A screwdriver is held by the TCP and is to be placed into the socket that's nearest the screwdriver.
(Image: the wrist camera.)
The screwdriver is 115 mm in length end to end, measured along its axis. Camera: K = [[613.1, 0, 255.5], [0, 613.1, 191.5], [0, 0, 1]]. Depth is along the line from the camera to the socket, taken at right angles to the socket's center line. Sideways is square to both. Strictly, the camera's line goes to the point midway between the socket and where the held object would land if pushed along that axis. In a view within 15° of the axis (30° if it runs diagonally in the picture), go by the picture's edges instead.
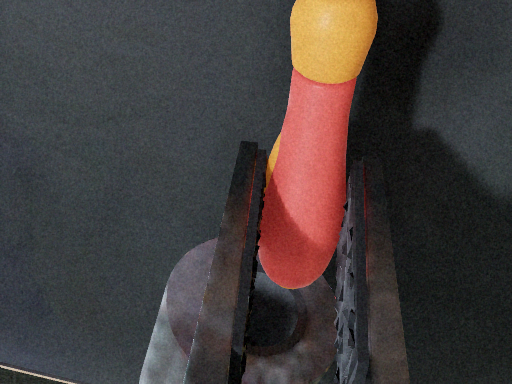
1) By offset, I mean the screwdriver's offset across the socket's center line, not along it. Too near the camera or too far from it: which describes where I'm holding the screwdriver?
Too far from it.
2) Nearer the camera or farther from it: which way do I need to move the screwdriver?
Nearer the camera.
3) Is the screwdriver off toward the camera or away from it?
away
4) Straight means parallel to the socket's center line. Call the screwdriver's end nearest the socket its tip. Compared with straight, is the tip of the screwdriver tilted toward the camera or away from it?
The tip is tilted 3.9° toward the camera.
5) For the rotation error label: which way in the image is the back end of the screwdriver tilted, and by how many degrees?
Left, 13.0°
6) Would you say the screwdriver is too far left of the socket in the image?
No
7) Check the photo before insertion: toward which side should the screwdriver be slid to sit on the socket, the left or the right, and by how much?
The left, 4.6 mm
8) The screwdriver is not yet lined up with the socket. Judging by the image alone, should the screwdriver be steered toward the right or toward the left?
Toward the left
